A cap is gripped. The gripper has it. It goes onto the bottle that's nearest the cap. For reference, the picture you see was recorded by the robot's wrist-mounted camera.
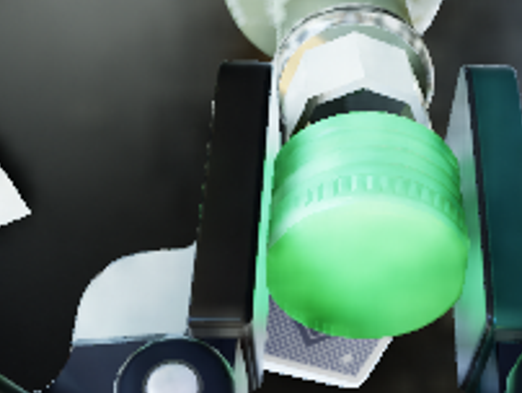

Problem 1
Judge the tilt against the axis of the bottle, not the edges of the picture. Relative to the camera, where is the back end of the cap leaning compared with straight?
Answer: Away from the camera

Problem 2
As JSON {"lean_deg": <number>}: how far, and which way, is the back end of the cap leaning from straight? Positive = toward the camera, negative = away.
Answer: {"lean_deg": -5}

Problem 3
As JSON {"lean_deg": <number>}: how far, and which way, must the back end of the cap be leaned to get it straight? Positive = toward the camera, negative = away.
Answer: {"lean_deg": 5}

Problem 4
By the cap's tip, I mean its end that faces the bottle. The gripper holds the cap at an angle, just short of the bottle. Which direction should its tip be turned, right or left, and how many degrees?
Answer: Left, 4 degrees

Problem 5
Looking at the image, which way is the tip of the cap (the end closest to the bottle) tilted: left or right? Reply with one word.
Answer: right

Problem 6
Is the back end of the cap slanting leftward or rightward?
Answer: It slants leftward.

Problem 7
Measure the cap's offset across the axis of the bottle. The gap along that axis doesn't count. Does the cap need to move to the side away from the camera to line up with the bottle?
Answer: No

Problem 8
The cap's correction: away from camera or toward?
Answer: Toward the camera.

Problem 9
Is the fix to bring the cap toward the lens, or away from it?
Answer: Toward the lens, 2 mm.
